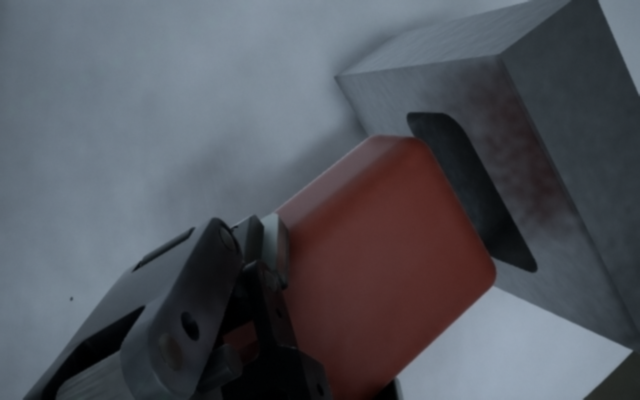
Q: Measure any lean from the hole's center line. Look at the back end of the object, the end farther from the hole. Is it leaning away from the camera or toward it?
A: Toward it
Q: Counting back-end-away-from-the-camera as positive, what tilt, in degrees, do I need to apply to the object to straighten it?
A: 3 degrees
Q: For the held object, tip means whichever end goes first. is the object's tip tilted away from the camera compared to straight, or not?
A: yes
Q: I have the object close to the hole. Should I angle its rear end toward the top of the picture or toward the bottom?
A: Top
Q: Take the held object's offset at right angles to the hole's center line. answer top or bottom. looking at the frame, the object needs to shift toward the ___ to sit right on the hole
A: bottom
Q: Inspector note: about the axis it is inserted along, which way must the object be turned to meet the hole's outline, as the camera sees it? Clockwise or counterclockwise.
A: counterclockwise
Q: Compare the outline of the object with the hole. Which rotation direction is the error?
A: Clockwise
